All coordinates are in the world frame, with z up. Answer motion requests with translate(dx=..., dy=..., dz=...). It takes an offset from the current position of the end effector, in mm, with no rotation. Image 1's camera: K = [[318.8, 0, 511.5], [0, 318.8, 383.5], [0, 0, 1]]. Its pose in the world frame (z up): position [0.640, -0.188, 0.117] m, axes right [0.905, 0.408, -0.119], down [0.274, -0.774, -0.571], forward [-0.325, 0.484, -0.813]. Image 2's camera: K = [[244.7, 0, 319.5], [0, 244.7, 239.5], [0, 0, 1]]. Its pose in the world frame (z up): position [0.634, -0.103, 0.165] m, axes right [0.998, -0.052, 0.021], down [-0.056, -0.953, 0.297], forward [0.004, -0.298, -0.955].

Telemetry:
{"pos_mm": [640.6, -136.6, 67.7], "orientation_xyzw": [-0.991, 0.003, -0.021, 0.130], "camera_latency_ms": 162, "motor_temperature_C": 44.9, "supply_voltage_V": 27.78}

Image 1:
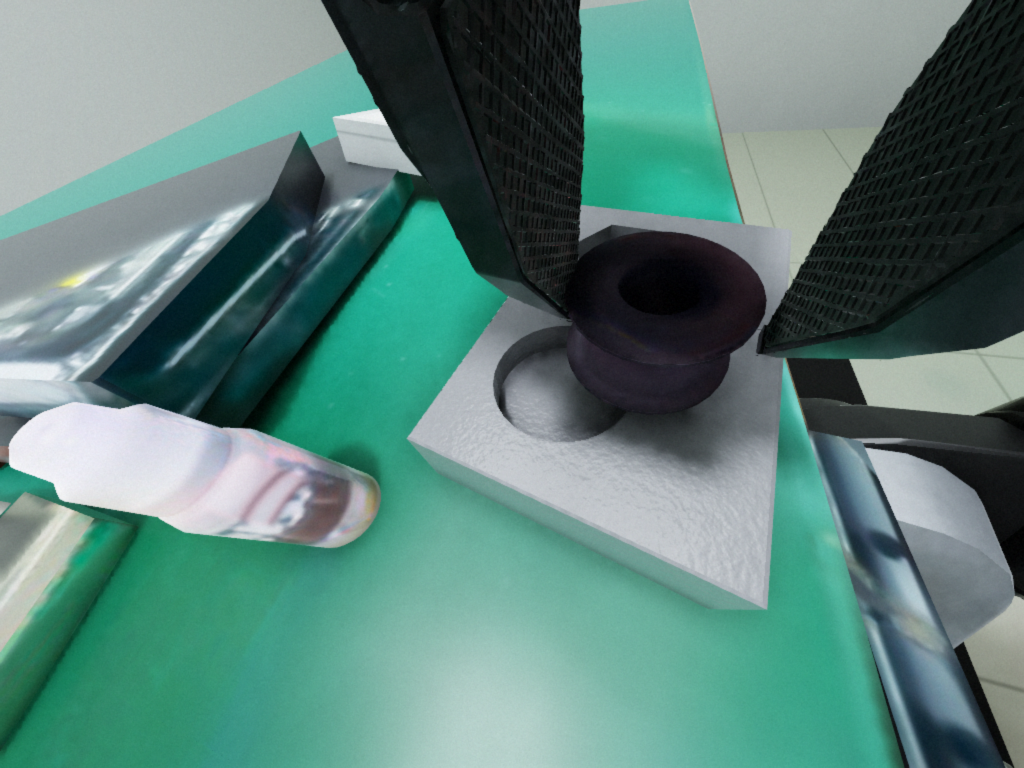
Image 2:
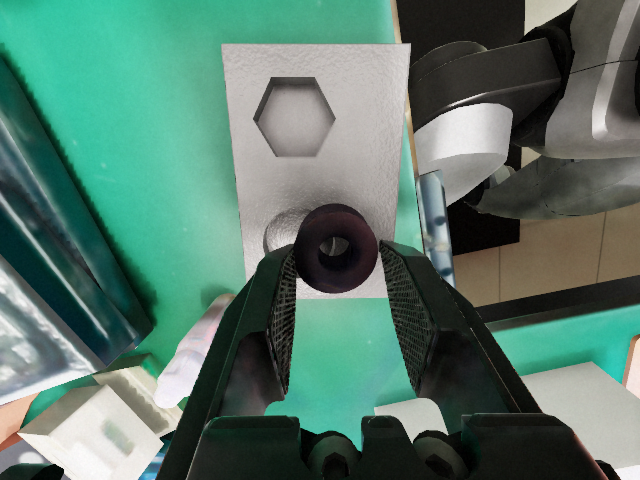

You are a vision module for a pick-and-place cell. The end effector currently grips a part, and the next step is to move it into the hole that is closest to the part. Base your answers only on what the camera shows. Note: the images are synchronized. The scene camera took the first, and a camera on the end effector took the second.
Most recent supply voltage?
27.78 V
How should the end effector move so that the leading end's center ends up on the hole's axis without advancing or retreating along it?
translate(dx=-16.7, dy=-4.9, dz=0.0)
